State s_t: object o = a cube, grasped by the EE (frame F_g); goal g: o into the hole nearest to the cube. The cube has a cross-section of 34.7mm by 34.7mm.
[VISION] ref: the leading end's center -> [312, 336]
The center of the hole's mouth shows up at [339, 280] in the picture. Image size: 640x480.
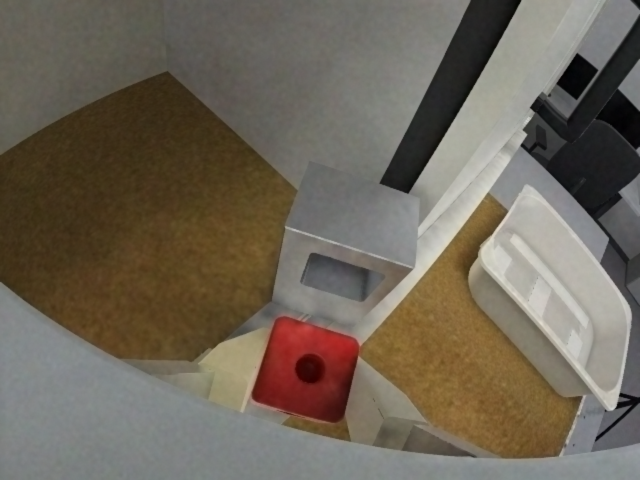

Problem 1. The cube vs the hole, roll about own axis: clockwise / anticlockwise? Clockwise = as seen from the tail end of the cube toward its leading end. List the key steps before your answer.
Across its leading end, its midline runs from [274, 323] to [348, 347]
Matched to the hole, that would run from [274, 324] to [349, 346]
So it's rolled about 2° clockwise
Final answer: clockwise
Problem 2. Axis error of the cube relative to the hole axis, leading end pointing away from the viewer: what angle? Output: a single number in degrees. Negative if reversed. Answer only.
1
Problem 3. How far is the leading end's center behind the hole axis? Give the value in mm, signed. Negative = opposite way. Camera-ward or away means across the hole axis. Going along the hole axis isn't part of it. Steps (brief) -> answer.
Leading end at [312, 336], hole at [339, 280]
Gap along the axis ≈ 31.5 mm
Pushed straight in, it lands at [328, 273]
Its miss has a component of 3.8 px toward the viewer
Scale that way ≈ 0.97 px/mm
Offset = 3.8 / 0.97 = 3.9 mm
Final answer: -3.9
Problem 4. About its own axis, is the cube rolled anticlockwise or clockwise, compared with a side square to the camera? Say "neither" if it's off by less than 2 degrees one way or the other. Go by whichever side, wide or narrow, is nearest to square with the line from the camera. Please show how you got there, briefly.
Across its leading end, its midline runs from [274, 323] to [348, 347]
Square to the camera, that would run from [274, 325] to [350, 345]
So it's rolled about 8° clockwise
Final answer: clockwise
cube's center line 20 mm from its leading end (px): [300, 380]
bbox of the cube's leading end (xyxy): [270, 311, 362, 354]
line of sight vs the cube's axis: 73 degrees
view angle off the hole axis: 63 degrees
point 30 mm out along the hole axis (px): [325, 338]
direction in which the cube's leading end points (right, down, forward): [0.24, -0.80, 0.55]
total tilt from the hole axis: 1 degree
